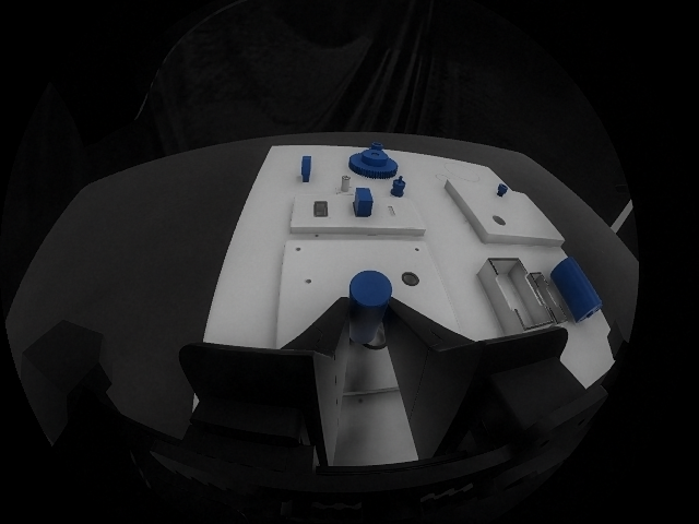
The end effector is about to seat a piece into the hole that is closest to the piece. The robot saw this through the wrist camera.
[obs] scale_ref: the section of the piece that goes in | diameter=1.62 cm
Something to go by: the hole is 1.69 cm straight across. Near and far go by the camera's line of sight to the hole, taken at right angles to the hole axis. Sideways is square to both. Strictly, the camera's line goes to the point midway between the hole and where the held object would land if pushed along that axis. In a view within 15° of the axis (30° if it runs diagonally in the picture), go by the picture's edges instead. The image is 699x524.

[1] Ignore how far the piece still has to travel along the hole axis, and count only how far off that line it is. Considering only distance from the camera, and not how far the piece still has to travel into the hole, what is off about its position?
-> It is too close to the camera

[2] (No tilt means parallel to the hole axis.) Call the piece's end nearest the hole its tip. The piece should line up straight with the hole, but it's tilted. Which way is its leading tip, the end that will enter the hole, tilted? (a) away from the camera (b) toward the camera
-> a

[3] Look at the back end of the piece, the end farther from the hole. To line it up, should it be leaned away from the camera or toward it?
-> Away

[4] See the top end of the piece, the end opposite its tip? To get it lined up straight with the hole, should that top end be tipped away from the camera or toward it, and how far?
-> Away from the camera, 9.0 degrees.

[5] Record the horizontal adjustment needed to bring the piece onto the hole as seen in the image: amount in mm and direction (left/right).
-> 7 mm right

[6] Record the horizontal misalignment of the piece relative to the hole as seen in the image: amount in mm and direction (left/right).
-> 7 mm left
